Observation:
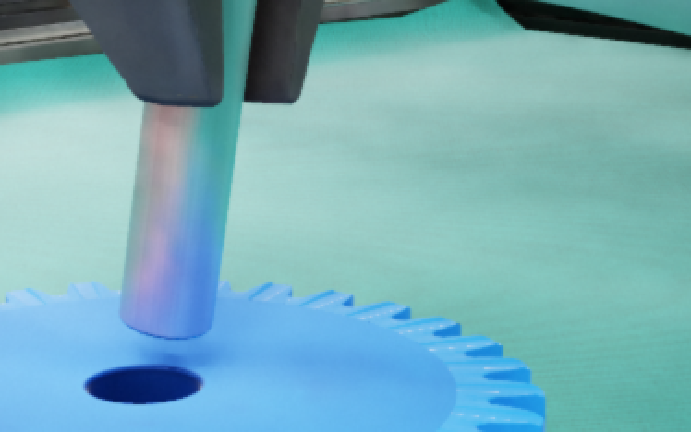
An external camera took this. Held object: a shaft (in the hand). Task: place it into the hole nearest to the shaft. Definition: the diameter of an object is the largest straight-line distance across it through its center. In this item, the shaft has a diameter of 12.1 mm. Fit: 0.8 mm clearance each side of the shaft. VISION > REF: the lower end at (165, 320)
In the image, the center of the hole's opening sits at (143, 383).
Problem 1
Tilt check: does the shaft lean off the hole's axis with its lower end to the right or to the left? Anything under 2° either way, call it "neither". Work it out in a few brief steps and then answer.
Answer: Lower end at (165, 320)
20 mm back along its center line: (184, 173)
If it were straight, that would be at (161, 167)
The difference has a component of 22.2 px to the right
At about 7.99 px/mm, that's 22.2 / 7.99 = 2.8 mm
Its tail end leans asin(2.8 / 20) = 8° that way, so its lower end points to the left
So: Left

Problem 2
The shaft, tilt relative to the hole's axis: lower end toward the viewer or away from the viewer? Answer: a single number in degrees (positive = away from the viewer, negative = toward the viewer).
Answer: 7

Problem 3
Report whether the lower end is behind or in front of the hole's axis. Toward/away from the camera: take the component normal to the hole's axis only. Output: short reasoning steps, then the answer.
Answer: Lower end at (165, 320), hole at (143, 383)
Gap along the axis ≈ 5.7 mm
Pushed straight in, it lands at (166, 363)
Its miss has a component of 19.3 px away from the viewer
Scale that way ≈ 2.57 px/mm
Offset = 19.3 / 2.57 = 7.5 mm
So: Behind
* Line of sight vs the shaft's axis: 67°
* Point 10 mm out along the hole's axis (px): (141, 305)
